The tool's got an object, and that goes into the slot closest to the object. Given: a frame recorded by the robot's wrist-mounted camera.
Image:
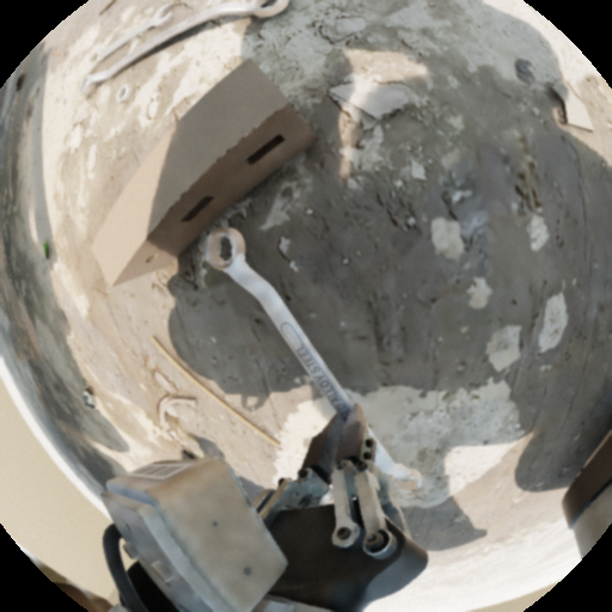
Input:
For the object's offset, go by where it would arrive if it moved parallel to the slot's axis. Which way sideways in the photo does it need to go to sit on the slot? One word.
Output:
left

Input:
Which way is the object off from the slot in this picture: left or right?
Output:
right

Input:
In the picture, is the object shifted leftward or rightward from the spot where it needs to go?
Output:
It's shifted rightward.

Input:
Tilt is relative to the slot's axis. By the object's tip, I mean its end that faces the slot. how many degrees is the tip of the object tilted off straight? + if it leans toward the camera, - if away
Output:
-7°

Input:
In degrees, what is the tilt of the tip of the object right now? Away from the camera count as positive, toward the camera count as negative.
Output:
+7°

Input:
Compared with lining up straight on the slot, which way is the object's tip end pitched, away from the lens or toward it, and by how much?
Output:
Away from the lens, 7°
